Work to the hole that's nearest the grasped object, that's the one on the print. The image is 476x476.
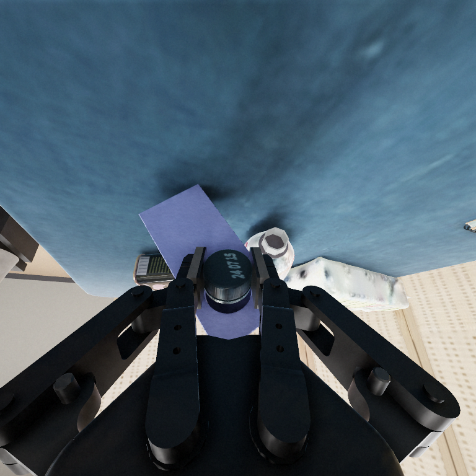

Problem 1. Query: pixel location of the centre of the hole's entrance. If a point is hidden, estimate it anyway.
[228, 288]

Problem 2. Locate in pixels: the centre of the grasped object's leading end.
[227, 282]

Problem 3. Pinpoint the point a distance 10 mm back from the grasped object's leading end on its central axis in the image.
[228, 273]

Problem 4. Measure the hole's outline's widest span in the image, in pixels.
50

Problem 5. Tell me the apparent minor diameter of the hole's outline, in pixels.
48

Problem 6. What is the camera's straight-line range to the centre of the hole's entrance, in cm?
15.2 cm

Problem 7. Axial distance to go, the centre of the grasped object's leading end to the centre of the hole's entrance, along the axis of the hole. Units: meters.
Can't tell exactly when looking along the axis: about 0.0000 to 0.0160 m. A side view would help.

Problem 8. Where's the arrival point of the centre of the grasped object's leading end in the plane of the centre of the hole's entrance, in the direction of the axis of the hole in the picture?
[227, 285]

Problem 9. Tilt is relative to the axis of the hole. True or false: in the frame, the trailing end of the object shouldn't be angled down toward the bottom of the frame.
False

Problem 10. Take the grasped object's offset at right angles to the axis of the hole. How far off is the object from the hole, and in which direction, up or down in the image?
1.6 mm up

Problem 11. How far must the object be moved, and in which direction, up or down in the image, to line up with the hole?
1.6 mm down

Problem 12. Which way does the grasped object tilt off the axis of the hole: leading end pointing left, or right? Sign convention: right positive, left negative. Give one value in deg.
-2
